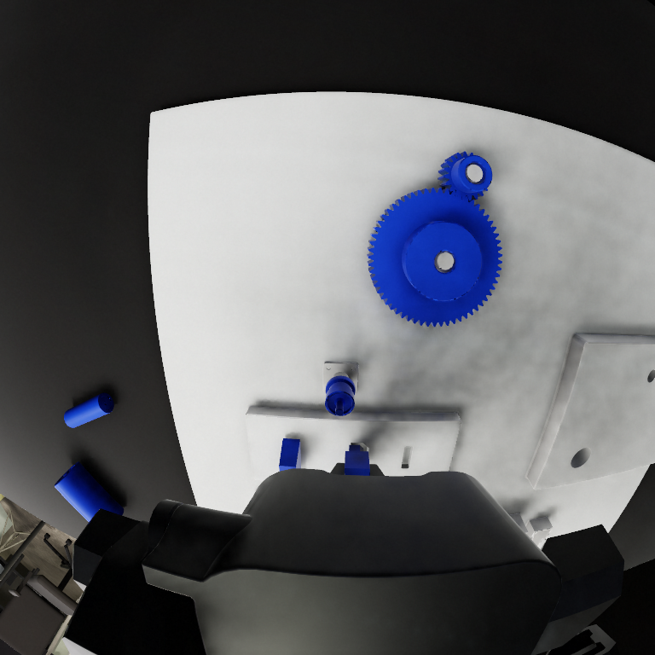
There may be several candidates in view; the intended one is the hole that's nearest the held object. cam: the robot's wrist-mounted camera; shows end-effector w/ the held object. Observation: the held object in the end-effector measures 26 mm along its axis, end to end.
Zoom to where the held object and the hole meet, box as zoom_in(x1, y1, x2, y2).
zoom_in(320, 400, 420, 500)
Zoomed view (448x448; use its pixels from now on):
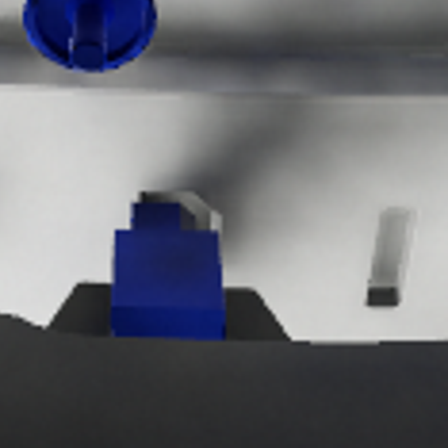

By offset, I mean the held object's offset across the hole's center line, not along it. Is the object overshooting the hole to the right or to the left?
left

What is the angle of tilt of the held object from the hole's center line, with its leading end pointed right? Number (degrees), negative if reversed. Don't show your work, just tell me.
0

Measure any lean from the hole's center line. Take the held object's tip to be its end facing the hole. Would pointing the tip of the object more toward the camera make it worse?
No

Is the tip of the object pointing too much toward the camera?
No

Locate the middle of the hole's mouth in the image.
(176, 252)

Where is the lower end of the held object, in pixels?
(161, 258)

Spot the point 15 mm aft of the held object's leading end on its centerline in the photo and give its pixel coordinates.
(162, 327)

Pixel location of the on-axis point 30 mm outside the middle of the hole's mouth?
(181, 424)

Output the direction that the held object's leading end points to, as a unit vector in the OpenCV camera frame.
[0.06, -0.18, 0.98]

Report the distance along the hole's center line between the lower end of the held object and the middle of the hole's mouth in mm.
1 mm

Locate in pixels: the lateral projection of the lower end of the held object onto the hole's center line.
(176, 258)

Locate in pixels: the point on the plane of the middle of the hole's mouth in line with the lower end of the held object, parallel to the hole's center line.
(161, 252)
